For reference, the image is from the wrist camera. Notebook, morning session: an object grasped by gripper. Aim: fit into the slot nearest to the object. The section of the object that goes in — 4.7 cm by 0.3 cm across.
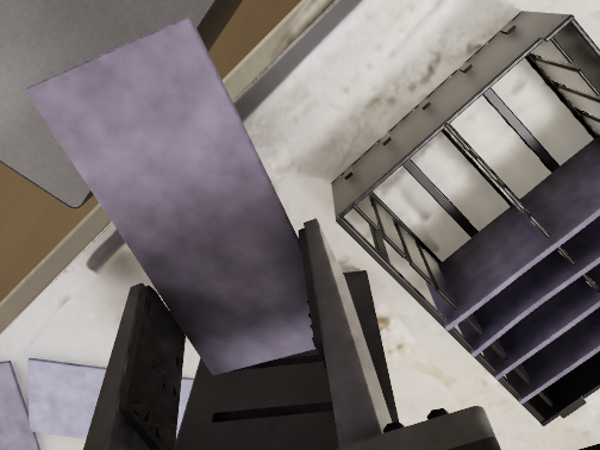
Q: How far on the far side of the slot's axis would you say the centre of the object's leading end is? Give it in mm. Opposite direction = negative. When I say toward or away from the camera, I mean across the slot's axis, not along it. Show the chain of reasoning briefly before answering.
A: Leading end at (278, 357), slot at (283, 410)
Gap along the axis ≈ 23.1 mm
Pushed straight in, it lands at (288, 416)
Its miss has a component of 6.5 px toward the camera
Scale that way ≈ 1.96 px/mm
Offset = 6.5 / 1.96 = 3.3 mm
So: -3.3

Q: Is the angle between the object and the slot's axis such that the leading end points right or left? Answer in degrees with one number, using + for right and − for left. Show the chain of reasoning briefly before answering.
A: Leading end at (278, 357)
50 mm back along its center line: (208, 235)
If it were straight, that would be at (252, 212)
The difference has a component of 46.4 px left
At about 3.46 px/mm, that's 46.4 / 3.46 = 13.4 mm
Its back end leans asin(13.4 / 50) = 16° that way, so its leading end points right
So: 16

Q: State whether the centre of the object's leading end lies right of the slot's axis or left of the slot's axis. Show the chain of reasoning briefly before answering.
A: Leading end at (278, 357), slot at (283, 410)
Gap along the axis ≈ 23.1 mm
Pushed straight in, it lands at (288, 416)
Its miss has a component of 4.1 px right
Scale that way ≈ 2.99 px/mm
Offset = 4.1 / 2.99 = 1.4 mm
So: Right

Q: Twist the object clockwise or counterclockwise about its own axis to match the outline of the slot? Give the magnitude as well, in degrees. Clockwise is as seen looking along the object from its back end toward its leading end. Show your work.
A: Across its leading end, its midline runs from (215, 373) to (344, 339)
Matched to the slot, that would run from (214, 377) to (344, 335)
So it's rolled about 5° clockwise
So: 5° counterclockwise

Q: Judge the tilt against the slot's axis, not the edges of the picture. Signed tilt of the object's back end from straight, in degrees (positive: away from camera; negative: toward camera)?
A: -8°

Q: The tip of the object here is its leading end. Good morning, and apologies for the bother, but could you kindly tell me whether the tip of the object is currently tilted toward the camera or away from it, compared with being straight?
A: Away

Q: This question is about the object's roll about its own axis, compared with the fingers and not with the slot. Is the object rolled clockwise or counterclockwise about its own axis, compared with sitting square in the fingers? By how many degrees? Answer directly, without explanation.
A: 6° clockwise

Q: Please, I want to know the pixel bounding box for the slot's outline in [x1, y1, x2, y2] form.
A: [211, 399, 356, 422]

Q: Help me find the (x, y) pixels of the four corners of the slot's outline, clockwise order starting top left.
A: (213, 413), (354, 399), (356, 408), (211, 422)

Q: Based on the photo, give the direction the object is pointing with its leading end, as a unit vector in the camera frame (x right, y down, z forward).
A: [0.39, 0.81, 0.43]

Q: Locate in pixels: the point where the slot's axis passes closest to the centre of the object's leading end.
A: (272, 352)
